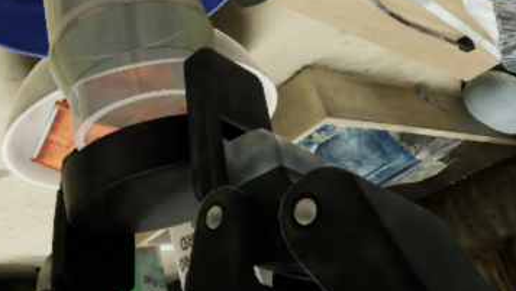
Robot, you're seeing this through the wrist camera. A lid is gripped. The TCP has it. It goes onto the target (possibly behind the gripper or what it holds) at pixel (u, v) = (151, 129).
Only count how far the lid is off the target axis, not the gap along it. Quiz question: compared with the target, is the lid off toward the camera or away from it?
Away from it
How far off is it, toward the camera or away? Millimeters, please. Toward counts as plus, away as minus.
-1.8 mm
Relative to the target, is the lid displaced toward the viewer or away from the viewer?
Away from the viewer
